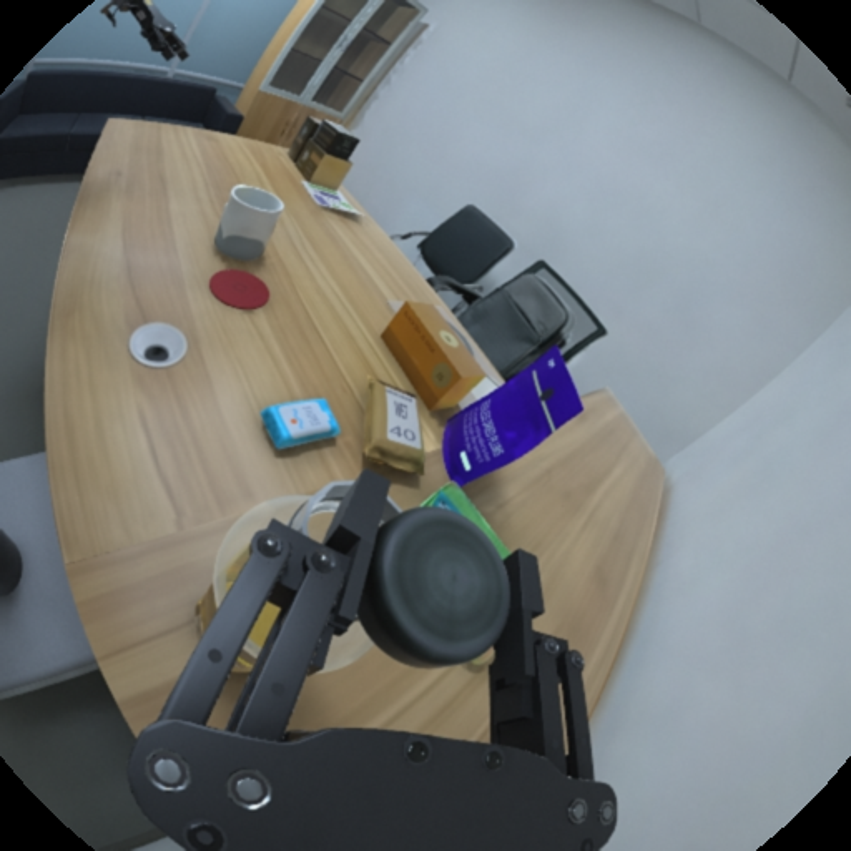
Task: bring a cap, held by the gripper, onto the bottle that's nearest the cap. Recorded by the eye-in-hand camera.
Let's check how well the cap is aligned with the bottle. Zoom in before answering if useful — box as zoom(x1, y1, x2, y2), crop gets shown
zoom(260, 420, 630, 790)
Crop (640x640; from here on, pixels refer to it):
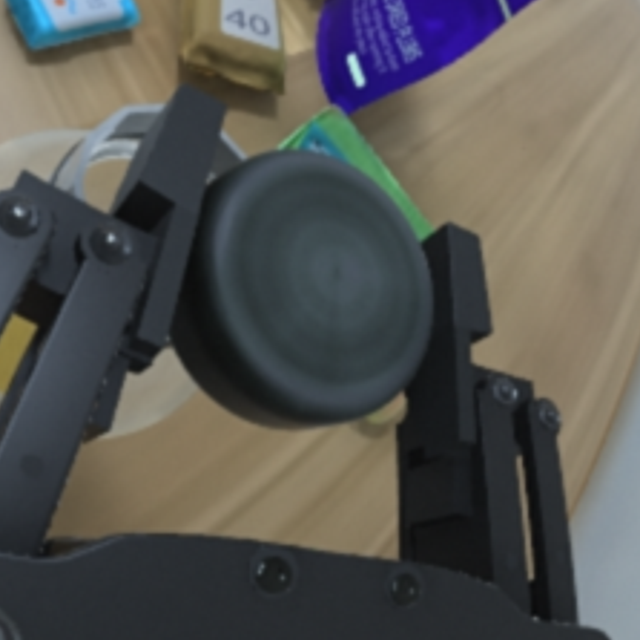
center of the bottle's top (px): (178, 199)
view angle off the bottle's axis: 35°
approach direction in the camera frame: [-0.57, 0.56, 0.60]
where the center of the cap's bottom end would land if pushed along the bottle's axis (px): (254, 309)
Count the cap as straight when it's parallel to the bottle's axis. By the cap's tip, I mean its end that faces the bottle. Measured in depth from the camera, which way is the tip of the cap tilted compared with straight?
Away from the camera
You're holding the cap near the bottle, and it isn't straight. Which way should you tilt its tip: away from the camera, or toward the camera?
toward
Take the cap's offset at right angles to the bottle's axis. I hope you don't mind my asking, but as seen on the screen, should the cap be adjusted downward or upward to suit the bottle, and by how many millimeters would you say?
Upward, 21.6 mm
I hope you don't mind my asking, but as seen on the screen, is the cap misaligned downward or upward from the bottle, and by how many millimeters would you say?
Downward, 21.6 mm
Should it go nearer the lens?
Yes
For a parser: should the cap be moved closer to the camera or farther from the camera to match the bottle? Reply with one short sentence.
It should be moved closer to the camera.
